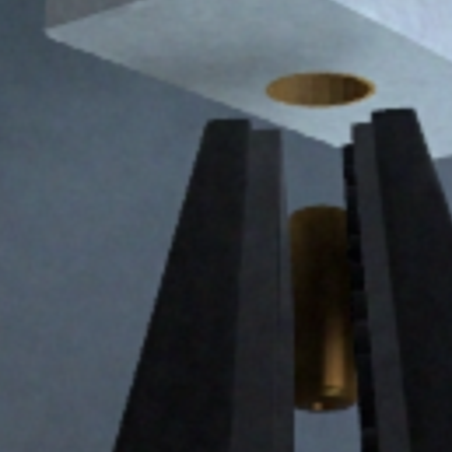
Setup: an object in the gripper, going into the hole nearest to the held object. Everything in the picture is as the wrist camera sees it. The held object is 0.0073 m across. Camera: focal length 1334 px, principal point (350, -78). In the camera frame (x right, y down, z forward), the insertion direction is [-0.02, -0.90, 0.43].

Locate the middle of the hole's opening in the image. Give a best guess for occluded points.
(320, 90)

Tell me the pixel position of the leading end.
(321, 213)

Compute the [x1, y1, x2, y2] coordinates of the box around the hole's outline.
[271, 73, 369, 105]

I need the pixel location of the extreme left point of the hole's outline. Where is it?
(270, 91)

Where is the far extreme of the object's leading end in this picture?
(321, 225)

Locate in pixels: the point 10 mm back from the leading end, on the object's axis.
(322, 309)

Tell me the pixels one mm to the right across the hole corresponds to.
8.9

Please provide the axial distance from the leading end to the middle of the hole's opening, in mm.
15

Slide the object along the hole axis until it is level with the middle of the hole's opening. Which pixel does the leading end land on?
(319, 78)

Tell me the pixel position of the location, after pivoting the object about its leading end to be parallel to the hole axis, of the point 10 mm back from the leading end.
(322, 311)

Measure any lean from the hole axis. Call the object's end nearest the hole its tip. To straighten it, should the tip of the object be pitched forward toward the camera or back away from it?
The tip should be pitched forward toward the camera.

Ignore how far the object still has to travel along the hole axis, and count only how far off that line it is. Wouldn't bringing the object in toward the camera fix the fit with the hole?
No

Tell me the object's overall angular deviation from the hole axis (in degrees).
6.0
